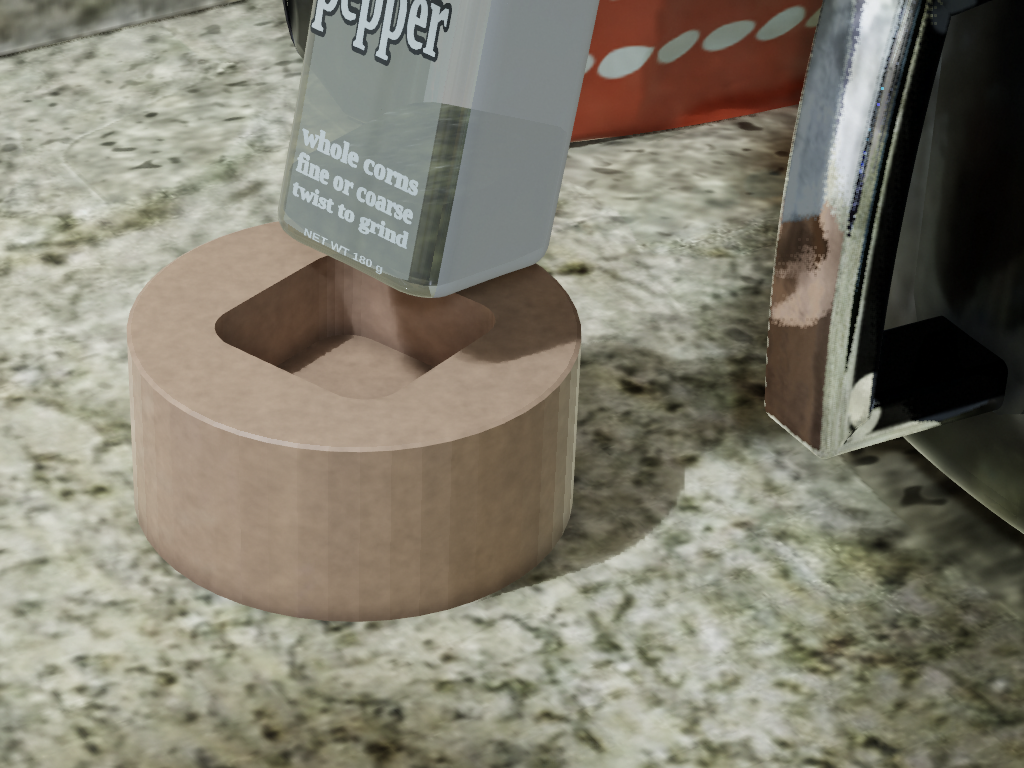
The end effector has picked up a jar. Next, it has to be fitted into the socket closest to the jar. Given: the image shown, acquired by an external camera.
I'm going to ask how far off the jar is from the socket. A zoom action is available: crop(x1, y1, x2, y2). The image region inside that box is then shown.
crop(110, 0, 730, 620)
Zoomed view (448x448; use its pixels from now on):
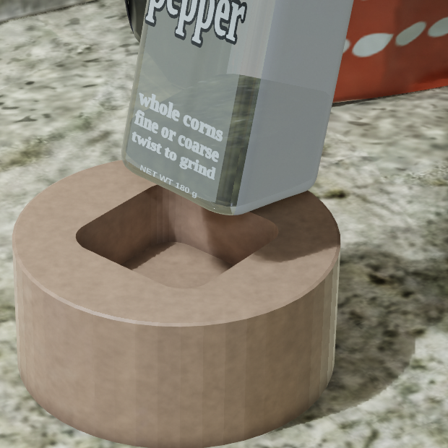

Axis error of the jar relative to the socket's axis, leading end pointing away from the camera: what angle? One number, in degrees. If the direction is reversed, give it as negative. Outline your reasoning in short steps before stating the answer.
If it were straight, the jar would be seen about 60° from end-on
It's seen about 67° from end-on
Its upper end leans 67 - 60 = 7° further from the camera, so its leading end points nearer to the camera
=> -7

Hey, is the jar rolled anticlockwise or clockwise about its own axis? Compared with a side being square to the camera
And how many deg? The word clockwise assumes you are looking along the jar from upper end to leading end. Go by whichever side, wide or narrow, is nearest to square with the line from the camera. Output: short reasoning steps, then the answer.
Across its leading end, its midline runs from [160, 151] to [273, 206]
Square to the camera, that would run from [143, 164] to [289, 191]
So it's rolled about 35° clockwise
=> Clockwise, 35°

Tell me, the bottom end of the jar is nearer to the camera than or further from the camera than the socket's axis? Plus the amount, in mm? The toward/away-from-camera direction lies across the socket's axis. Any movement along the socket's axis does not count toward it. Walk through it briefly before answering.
Leading end at [216, 178], socket at [177, 233]
Gap along the axis ≈ 17.9 mm
Pushed straight in, it lands at [215, 224]
Its miss has a component of 9.4 px further from the camera
Scale that way ≈ 1.55 px/mm
Offset = 9.4 / 1.55 = 6.1 mm
=> Further, 6.1 mm

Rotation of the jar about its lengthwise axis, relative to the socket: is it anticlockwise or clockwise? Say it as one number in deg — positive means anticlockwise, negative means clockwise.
-1
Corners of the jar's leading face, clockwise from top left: [112, 166], [206, 137], [318, 190], [226, 223]
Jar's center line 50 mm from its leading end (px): [242, 37]
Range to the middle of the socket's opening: 69.5 cm
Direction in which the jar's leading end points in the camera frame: [-0.18, 0.89, 0.43]
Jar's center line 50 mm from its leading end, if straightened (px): [218, 42]
